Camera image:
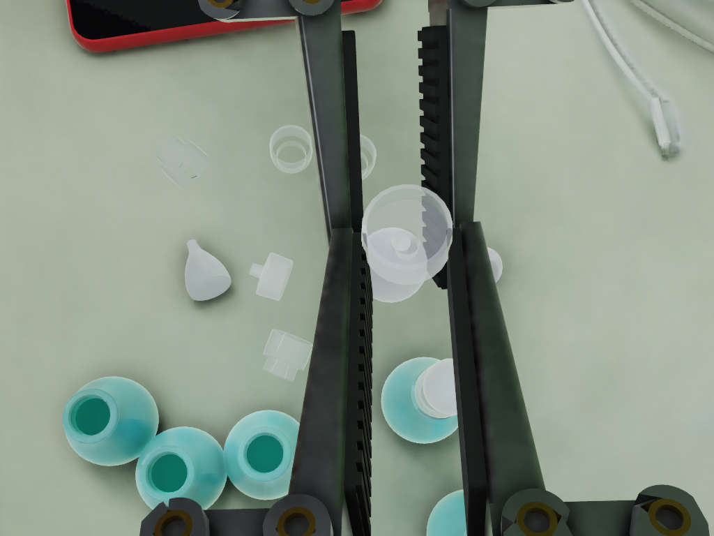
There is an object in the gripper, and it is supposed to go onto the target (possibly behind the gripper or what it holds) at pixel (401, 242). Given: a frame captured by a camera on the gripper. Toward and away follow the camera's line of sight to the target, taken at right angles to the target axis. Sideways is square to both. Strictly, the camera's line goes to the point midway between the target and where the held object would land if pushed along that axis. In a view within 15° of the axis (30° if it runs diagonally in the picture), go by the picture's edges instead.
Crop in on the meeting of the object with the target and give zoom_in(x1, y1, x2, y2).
zoom_in(360, 200, 460, 300)
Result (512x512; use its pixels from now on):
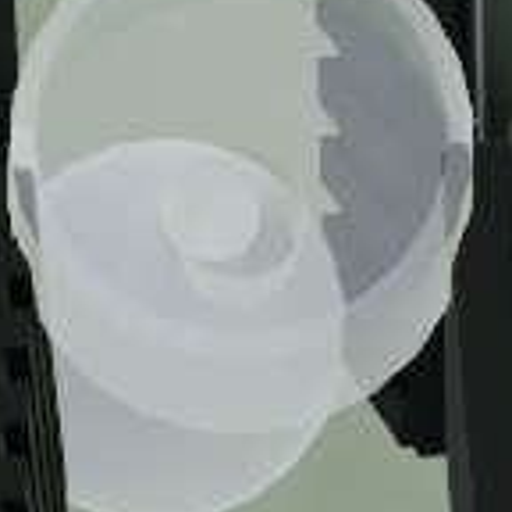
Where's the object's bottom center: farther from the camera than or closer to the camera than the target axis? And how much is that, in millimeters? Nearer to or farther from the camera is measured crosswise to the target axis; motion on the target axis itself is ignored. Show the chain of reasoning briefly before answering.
Bottom at (238, 251), target at (212, 214)
Gap along the axis ≈ 8.2 mm
Pushed straight on, it lands at (215, 297)
Its miss has a component of 72.9 px closer to the camera
Scale that way ≈ 20.33 px/mm
Offset = 72.9 / 20.33 = 3.6 mm
So: Closer, 3.6 mm
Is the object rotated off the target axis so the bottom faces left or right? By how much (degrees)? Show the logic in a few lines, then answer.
Bottom at (238, 251)
10 mm back along its center line: (239, 184)
If it were straight, that would be at (268, 190)
The difference has a component of 28.7 px left
At about 23.37 px/mm, that's 28.7 / 23.37 = 1.2 mm
Its upper end leans asin(1.2 / 10) = 7° that way, so its bottom points right
So: Right, 7°
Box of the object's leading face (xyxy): [179, 194, 297, 309]
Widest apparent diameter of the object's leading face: 119 px
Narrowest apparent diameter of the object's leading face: 114 px
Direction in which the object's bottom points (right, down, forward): [0.05, 0.26, 0.96]
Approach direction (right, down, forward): [-0.07, 0.24, 0.97]
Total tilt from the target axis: 7°
